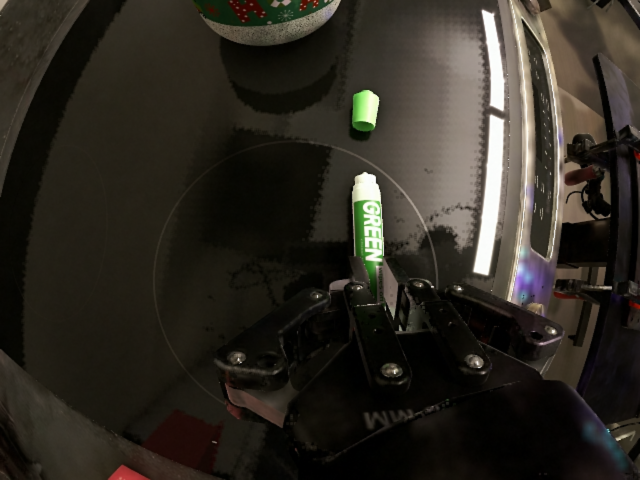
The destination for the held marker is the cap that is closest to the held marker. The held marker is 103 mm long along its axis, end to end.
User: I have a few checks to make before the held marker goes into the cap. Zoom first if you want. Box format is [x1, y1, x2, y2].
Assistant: [270, 80, 450, 260]
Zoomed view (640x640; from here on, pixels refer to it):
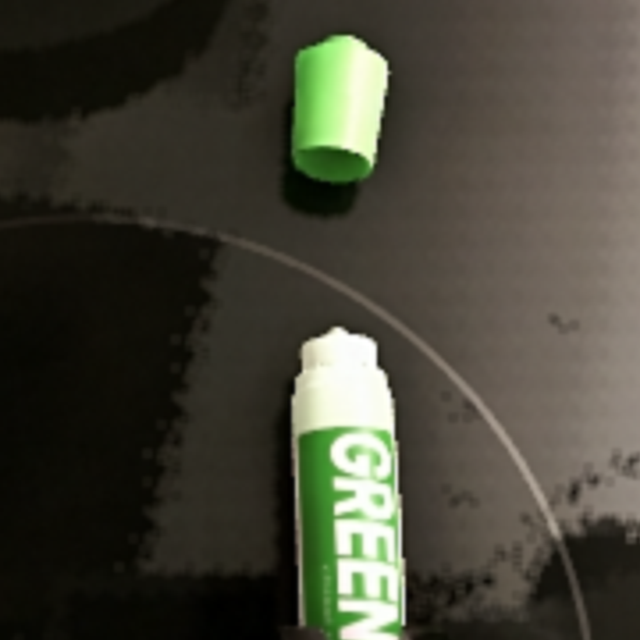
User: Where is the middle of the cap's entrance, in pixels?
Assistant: (331, 164)
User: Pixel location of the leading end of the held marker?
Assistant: (336, 328)
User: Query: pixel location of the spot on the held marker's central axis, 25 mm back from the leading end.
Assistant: (345, 461)
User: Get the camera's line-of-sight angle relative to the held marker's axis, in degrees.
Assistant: 69
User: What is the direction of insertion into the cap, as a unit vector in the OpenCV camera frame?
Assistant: [0.14, -0.99, 0.06]
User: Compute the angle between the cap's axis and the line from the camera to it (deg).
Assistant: 64
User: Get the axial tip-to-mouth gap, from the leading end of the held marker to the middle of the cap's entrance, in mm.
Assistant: 34.6
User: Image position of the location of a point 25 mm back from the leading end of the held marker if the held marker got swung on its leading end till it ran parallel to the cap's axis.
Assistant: (320, 462)
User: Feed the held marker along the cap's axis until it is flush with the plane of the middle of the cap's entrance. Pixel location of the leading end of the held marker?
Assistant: (355, 159)
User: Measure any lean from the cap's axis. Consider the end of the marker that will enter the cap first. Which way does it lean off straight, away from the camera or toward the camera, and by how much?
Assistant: Away from the camera, 4°
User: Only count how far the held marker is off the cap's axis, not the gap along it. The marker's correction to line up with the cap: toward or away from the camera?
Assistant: Away
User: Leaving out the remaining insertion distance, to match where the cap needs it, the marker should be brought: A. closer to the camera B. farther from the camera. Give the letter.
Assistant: B
